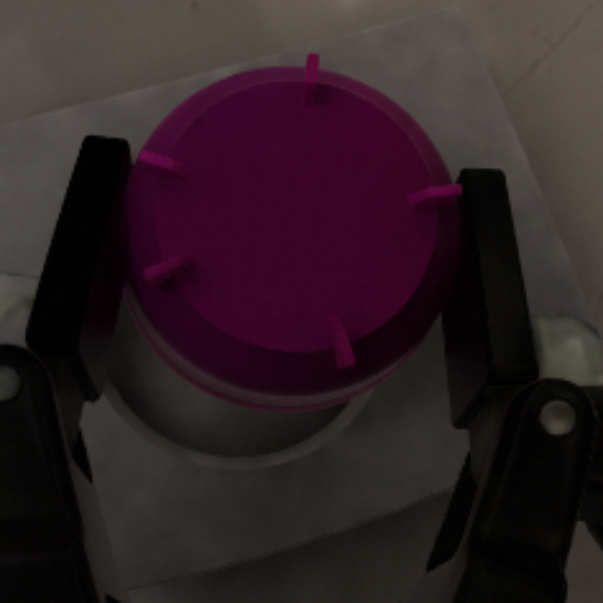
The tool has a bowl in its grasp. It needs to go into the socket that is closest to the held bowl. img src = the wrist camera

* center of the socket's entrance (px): (236, 319)
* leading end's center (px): (284, 246)
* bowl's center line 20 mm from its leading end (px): (292, 226)
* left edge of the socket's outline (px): (82, 309)
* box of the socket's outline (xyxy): [81, 172, 390, 469]

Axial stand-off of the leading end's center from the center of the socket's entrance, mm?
Unclear when looking along the axis: probably 18 to 35 mm. A look from the side would settle it.
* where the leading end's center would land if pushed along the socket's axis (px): (276, 261)

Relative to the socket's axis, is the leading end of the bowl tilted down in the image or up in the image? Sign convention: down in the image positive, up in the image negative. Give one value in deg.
1.4

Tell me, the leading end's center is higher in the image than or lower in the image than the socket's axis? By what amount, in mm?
12.6 mm higher

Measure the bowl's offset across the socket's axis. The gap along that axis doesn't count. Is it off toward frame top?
Yes

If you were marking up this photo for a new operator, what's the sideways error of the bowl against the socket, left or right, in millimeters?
Right, 8.1 mm

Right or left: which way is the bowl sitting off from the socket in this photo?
right
